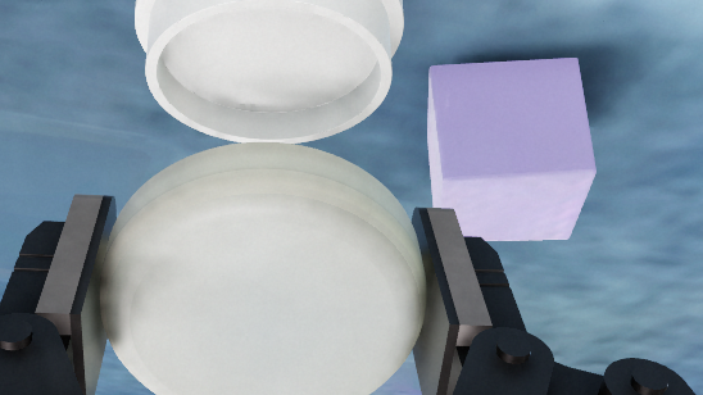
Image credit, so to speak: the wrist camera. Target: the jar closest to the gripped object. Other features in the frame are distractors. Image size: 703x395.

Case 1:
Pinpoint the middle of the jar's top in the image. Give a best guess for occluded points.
(269, 80)
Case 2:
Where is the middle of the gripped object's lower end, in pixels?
(264, 272)
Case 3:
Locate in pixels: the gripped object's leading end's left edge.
(106, 271)
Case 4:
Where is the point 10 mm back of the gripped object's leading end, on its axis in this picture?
(264, 310)
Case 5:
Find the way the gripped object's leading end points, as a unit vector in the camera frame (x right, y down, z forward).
[-0.03, -0.61, 0.79]
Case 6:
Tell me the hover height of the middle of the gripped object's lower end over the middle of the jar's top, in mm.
32.0
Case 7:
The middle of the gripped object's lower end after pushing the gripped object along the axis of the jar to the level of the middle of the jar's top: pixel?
(266, 119)
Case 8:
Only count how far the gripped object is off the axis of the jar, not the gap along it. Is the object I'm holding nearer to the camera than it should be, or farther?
It's farther than it should be.
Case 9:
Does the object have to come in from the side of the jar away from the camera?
Yes
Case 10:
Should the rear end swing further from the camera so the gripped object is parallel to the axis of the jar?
yes
